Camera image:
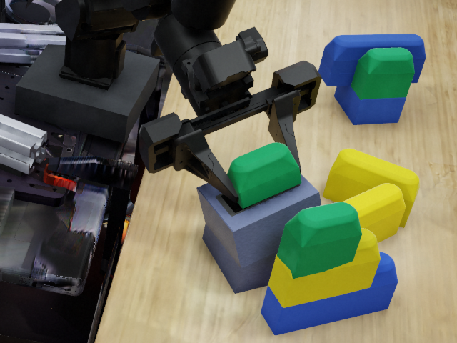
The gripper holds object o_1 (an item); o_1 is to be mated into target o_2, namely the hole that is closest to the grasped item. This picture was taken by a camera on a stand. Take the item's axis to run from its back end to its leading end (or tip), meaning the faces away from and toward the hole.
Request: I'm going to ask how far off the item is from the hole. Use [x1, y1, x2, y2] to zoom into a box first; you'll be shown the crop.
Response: [200, 110, 350, 260]
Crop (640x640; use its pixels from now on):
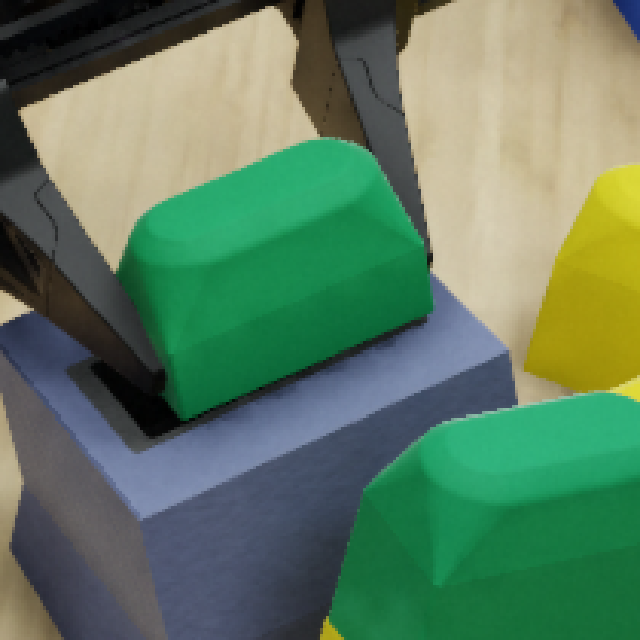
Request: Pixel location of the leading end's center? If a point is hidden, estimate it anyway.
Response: (279, 331)
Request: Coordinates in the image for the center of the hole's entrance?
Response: (245, 344)
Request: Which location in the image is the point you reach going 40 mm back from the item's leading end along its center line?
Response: (250, 188)
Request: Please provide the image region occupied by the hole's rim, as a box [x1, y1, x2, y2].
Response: [87, 253, 405, 440]
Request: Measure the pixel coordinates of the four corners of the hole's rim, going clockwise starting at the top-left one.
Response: (87, 365), (337, 253), (405, 323), (150, 440)
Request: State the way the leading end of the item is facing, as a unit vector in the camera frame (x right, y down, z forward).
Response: [0.18, 0.80, 0.58]
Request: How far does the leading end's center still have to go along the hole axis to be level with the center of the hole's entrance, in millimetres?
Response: 3.6 mm
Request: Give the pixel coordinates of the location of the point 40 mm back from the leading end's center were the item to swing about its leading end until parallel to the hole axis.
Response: (250, 190)
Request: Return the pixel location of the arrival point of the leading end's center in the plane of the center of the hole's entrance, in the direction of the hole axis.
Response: (281, 343)
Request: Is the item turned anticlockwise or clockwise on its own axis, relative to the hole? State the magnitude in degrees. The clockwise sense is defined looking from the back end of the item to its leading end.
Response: clockwise, 1°
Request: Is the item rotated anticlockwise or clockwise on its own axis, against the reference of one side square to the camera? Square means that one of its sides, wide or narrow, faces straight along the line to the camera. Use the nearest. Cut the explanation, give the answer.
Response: anticlockwise
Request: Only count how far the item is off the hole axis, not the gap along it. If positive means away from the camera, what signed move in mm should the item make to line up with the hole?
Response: +2.1 mm
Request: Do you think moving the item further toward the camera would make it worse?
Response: Yes
